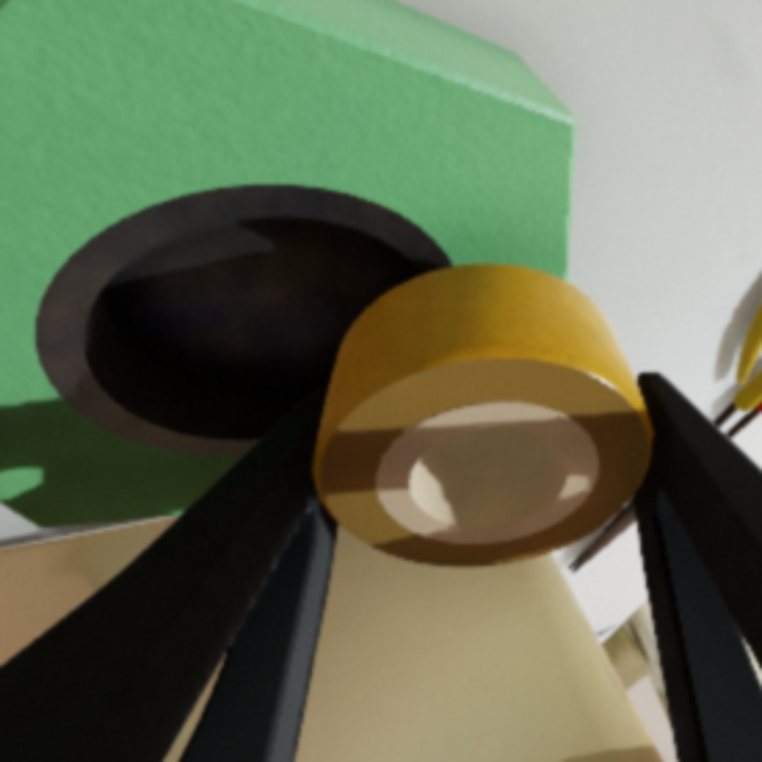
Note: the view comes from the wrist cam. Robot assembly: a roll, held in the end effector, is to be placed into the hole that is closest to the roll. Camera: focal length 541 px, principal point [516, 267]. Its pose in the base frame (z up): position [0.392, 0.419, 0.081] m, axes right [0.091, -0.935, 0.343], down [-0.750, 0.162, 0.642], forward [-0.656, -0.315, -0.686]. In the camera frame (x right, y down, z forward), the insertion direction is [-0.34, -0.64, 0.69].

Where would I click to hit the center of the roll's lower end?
[481, 376]
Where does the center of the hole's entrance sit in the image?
[282, 345]
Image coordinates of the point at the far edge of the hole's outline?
[318, 429]
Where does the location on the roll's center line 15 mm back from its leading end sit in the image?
[488, 457]
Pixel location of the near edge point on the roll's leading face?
[475, 258]
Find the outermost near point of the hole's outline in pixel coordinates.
[228, 221]
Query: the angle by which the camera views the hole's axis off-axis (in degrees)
48 deg
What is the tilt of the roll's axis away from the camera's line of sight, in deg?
45 deg
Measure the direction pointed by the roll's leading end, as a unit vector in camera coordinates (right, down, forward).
[-0.11, -0.55, 0.83]
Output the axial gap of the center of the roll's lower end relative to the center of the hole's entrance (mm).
8.7 mm
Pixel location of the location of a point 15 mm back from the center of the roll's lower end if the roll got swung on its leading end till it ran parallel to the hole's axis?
[514, 462]
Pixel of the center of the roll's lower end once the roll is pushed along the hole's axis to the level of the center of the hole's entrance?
[465, 334]
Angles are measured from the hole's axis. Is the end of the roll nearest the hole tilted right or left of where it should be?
right
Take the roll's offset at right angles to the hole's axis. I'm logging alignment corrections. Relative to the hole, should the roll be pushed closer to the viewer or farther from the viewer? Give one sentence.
It should be pushed closer to the viewer.
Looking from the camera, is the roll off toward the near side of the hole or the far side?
Far side
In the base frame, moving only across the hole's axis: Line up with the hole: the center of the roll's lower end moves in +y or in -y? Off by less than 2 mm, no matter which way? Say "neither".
+y
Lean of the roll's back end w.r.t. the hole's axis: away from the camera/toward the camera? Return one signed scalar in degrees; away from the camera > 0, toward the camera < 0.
-10
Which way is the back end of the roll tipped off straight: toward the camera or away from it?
The back end is tipped toward the camera.
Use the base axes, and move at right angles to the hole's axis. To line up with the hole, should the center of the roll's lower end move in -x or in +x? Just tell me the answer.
+x
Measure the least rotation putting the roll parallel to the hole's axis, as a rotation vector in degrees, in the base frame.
[14, -8, 0]
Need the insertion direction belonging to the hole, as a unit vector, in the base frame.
[0.00, 0.00, -1.00]
